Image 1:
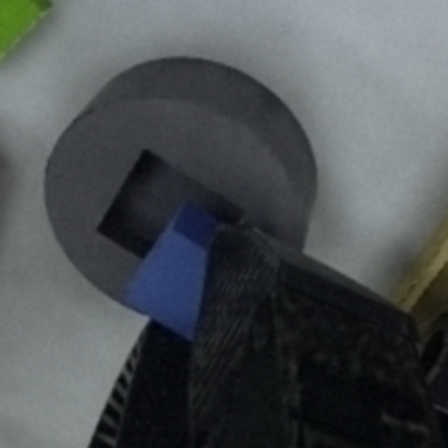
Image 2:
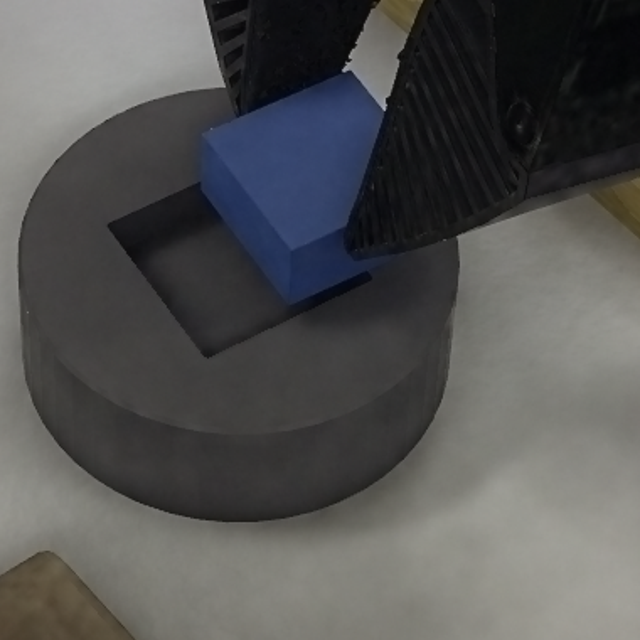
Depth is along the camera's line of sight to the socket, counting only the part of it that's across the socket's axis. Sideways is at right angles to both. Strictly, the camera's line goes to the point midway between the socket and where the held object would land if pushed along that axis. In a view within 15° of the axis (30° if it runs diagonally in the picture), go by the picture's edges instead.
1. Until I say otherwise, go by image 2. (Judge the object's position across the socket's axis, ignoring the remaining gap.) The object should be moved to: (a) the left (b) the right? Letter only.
a
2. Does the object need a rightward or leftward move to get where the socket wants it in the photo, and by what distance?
Leftward, 11 mm
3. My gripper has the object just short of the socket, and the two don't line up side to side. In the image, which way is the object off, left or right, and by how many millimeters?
Right, 11 mm
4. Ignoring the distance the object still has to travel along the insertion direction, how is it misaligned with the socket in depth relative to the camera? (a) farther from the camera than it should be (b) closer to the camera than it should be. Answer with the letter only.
a
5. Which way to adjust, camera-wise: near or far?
Near.
